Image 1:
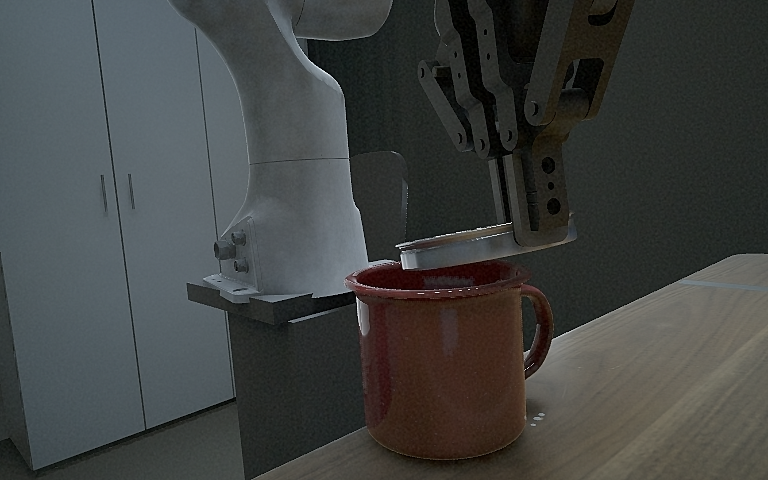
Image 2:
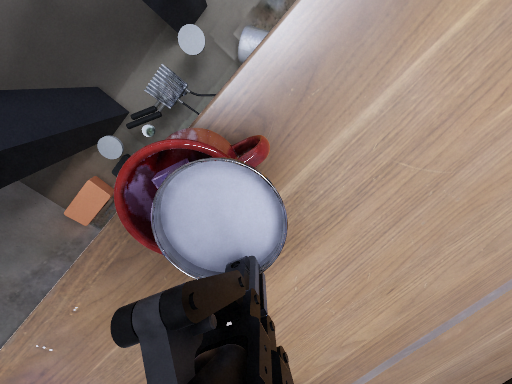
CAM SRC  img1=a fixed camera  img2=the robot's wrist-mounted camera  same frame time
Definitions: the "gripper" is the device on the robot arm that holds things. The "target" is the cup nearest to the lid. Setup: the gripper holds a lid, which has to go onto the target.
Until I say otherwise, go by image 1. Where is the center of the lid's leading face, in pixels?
[487, 254]
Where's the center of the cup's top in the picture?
[435, 271]
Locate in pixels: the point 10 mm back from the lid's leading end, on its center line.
[483, 234]
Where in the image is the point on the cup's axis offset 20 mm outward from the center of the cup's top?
[433, 232]
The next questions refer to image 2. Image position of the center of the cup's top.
[184, 206]
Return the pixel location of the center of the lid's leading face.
[222, 218]
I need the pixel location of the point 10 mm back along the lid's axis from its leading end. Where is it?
[219, 224]
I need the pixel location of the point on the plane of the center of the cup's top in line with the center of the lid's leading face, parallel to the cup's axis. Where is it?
[222, 212]
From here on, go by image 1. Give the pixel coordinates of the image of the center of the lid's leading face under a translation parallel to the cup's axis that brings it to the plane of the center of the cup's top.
[488, 270]
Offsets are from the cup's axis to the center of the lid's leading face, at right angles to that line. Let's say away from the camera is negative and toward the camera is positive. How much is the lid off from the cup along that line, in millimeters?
+5 mm
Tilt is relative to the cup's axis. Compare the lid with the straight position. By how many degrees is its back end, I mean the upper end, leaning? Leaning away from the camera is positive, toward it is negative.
+6°
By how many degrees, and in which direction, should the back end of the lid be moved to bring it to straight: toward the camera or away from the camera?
6°, toward the camera
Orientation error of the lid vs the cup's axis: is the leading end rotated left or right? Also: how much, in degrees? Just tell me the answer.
8 degrees right
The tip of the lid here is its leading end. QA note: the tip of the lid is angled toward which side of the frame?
Right
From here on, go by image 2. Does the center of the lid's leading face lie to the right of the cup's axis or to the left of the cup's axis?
right
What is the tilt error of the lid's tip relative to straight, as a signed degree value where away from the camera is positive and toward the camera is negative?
+4°
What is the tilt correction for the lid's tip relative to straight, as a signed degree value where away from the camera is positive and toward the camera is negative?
-4°
